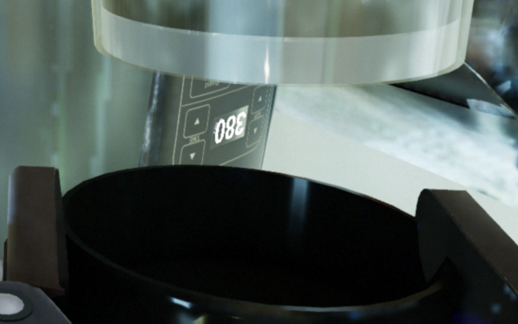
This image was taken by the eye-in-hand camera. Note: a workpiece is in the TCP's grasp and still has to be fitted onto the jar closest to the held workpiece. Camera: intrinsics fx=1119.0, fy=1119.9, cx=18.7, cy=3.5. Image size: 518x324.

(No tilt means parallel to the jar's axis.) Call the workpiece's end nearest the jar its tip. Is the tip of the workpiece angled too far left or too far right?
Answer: Too far right

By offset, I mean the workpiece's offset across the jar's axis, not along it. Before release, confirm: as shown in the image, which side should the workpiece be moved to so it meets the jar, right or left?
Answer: Right

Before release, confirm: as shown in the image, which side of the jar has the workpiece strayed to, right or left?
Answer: Left
